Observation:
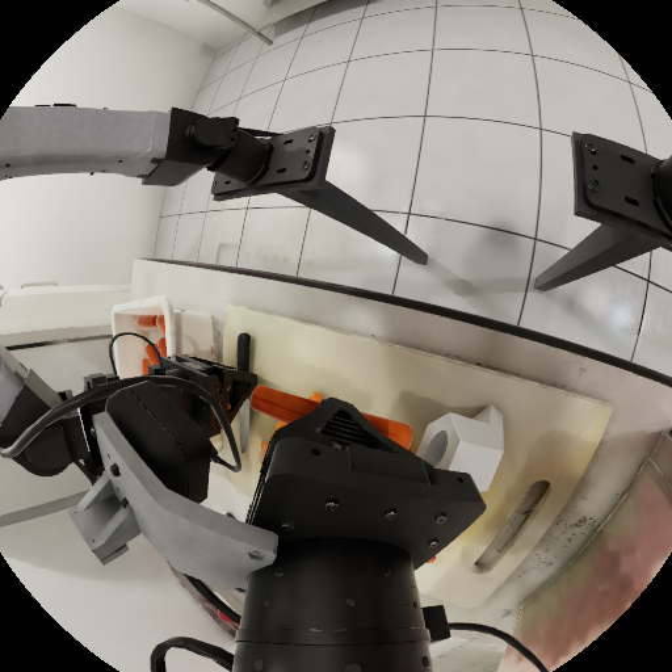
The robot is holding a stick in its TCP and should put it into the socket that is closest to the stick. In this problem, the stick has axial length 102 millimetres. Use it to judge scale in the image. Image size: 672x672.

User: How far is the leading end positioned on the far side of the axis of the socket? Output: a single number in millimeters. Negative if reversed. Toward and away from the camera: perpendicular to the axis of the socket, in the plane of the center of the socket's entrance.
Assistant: 12.5
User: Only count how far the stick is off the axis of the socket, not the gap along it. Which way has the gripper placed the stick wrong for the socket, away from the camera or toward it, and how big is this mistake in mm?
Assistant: Away from the camera, 12.5 mm.
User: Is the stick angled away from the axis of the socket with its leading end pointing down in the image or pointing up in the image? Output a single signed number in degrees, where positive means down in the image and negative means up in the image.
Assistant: -1
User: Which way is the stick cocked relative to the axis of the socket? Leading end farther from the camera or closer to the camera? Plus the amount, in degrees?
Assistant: 1° farther
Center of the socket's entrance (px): (434, 451)
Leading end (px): (405, 444)
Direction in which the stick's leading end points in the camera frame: [0.94, 0.34, 0.09]
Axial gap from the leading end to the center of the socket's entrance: 16.0 mm
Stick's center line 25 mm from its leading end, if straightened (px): (370, 434)
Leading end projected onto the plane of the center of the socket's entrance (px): (425, 449)
